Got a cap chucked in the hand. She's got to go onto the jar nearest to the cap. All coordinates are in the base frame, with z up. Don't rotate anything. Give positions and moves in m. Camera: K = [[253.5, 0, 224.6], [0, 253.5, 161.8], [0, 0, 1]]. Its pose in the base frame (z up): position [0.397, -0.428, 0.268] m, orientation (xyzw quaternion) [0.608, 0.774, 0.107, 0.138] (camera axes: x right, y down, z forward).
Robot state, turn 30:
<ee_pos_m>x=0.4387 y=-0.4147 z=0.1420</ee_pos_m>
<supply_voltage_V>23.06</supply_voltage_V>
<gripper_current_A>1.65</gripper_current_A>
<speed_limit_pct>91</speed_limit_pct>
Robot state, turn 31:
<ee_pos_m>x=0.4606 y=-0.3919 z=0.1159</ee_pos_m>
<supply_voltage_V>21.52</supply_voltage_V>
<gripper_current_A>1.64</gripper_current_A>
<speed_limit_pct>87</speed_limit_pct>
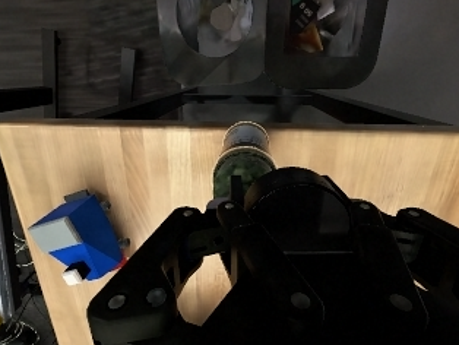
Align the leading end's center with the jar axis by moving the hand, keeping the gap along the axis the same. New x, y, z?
x=0.4697 y=-0.4135 z=0.1159
